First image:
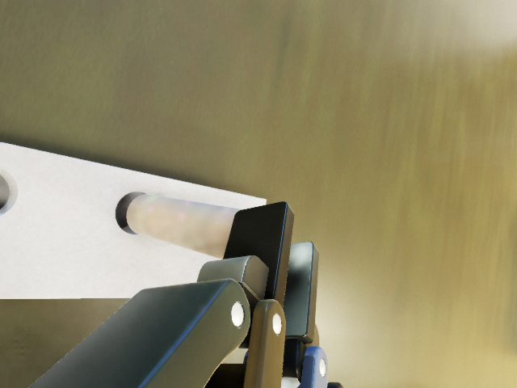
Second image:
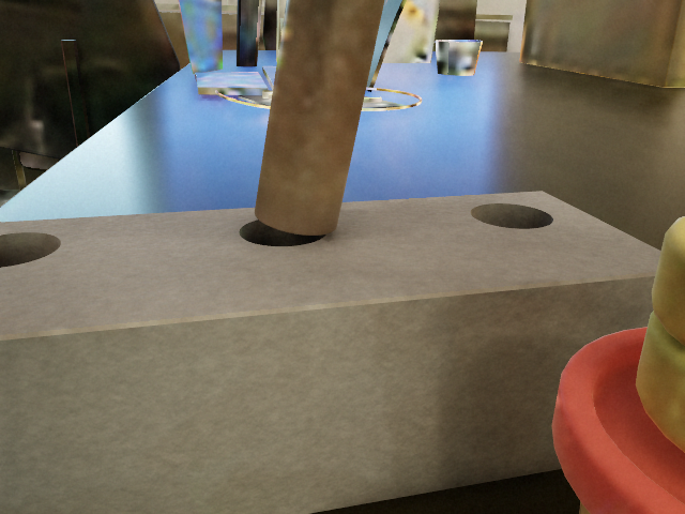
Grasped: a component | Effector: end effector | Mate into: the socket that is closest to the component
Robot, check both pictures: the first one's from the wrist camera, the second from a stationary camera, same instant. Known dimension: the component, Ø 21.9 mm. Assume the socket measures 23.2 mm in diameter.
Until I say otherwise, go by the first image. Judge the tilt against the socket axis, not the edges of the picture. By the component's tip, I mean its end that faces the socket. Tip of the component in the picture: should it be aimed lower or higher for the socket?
lower

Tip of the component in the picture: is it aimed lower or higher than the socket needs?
higher

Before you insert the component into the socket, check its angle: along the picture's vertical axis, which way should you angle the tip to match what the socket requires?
Down

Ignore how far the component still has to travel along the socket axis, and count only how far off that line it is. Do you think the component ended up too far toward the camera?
No

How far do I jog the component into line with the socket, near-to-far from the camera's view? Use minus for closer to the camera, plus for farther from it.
-3.3 mm

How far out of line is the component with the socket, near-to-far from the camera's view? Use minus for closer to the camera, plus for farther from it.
+3.3 mm

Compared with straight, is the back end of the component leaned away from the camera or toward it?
Away from the camera
